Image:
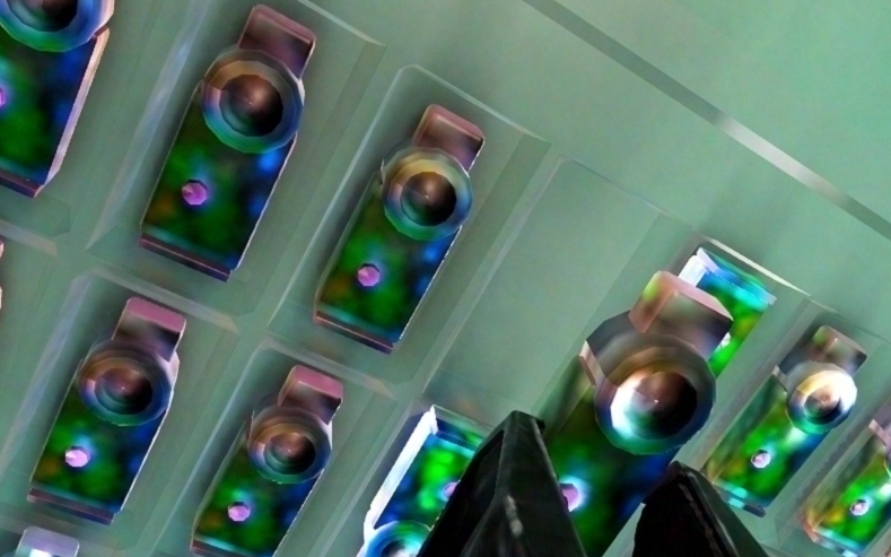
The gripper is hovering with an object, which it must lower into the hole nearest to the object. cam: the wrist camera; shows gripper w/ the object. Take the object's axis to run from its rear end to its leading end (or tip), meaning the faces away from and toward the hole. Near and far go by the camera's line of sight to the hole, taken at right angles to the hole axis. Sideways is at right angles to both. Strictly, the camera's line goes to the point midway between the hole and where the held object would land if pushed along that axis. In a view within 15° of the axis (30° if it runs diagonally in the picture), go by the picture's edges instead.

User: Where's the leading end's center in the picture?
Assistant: (599, 412)

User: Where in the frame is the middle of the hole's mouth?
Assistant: (554, 312)

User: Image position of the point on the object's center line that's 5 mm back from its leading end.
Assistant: (612, 438)

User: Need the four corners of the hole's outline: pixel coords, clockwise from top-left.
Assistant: (567, 152), (693, 226), (543, 448), (420, 395)

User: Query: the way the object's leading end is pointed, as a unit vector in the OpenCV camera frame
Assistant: [-0.20, -0.50, 0.84]

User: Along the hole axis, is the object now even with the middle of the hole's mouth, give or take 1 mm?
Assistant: no

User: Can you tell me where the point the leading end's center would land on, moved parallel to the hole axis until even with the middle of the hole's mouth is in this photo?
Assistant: (531, 268)

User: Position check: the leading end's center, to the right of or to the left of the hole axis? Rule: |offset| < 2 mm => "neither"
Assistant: neither

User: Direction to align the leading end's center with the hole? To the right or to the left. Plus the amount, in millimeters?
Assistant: 0.2 mm right

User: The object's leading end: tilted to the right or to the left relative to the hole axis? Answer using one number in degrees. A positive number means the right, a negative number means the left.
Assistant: 0

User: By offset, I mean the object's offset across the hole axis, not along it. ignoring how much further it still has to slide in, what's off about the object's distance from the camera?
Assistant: it's too close

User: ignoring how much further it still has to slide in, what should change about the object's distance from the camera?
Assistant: make it farther
